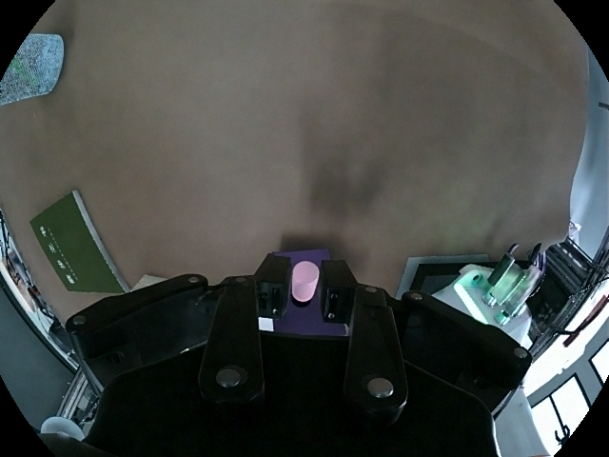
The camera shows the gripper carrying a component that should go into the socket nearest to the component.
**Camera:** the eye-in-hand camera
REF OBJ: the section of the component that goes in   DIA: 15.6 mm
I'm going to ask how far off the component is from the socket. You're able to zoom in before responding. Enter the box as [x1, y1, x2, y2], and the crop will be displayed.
[250, 230, 350, 330]
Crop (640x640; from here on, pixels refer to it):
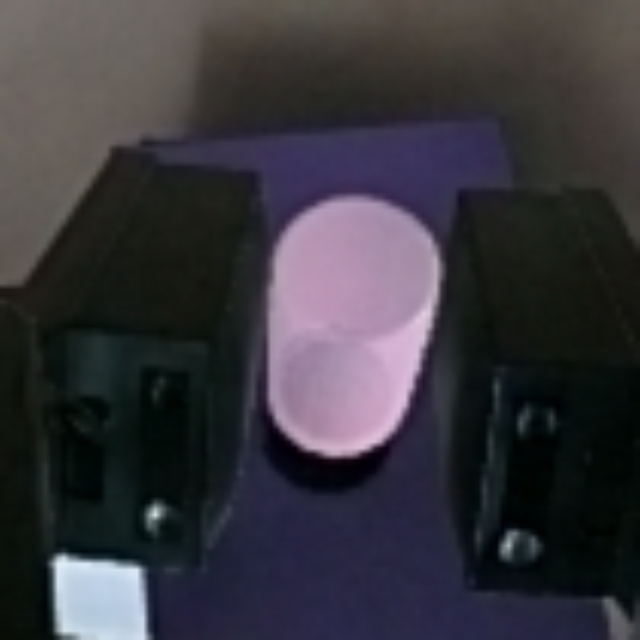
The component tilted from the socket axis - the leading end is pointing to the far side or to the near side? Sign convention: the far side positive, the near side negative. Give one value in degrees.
0.7
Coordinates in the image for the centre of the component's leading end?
(337, 389)
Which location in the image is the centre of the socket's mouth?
(326, 430)
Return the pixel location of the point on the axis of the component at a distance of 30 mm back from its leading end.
(355, 278)
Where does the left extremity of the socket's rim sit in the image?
(260, 419)
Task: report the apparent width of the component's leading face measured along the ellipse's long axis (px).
140 px
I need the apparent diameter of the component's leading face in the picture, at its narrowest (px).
129 px
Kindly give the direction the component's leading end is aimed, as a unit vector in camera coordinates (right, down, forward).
[-0.06, 0.58, 0.81]
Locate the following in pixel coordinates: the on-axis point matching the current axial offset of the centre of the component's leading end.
(336, 368)
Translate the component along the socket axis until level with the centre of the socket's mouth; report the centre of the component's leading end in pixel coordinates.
(327, 448)
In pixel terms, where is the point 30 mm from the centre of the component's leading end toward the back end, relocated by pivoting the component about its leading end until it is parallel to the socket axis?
(356, 275)
